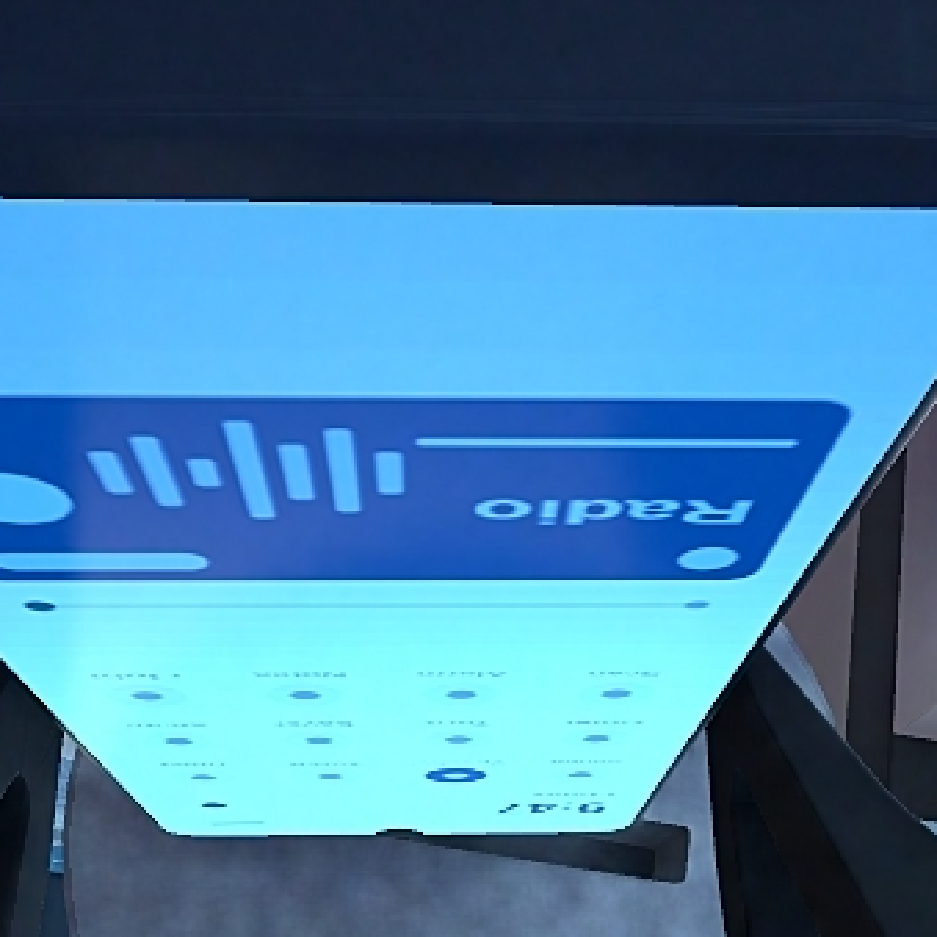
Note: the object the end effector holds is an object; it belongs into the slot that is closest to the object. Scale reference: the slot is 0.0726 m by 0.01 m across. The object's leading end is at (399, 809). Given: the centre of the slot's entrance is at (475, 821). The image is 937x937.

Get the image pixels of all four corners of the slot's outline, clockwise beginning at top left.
(262, 755), (691, 827), (685, 886), (250, 815)

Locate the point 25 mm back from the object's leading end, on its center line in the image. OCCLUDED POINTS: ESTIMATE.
(395, 770)

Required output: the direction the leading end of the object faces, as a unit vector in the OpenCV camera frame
[-0.04, 0.34, 0.94]

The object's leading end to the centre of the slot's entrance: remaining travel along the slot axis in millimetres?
Unclear when looking along the axis: probably 0 to 21 mm. A side view would settle it.

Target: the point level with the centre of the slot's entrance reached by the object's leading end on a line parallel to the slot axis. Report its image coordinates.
(394, 826)

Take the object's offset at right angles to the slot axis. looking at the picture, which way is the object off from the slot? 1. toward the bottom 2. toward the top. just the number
1

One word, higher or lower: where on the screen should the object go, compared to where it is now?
higher

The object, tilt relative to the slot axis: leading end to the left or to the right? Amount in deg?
5° right

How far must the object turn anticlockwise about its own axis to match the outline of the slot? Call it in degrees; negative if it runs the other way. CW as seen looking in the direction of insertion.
-9

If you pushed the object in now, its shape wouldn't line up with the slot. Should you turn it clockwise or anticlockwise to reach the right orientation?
Turn it clockwise.

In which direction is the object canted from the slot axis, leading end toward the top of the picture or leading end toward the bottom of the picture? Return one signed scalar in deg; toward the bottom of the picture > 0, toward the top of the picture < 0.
2
